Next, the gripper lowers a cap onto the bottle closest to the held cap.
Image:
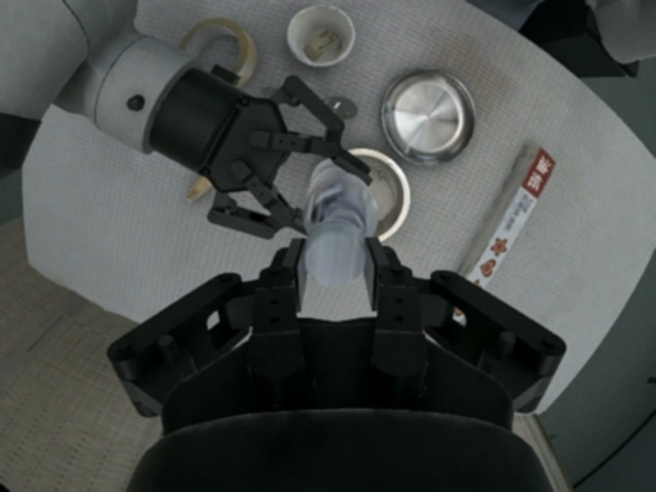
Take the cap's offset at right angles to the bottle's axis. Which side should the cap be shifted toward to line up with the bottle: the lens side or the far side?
the far side

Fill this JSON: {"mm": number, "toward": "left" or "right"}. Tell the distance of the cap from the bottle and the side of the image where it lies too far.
{"mm": 5.7, "toward": "left"}

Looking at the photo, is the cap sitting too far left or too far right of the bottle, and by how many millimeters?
Too far left, 5.7 mm
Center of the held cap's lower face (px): (335, 246)
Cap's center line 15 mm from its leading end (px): (335, 259)
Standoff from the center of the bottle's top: 25.6 mm
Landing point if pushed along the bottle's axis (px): (333, 229)
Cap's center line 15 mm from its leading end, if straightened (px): (335, 258)
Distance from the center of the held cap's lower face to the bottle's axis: 6.7 mm
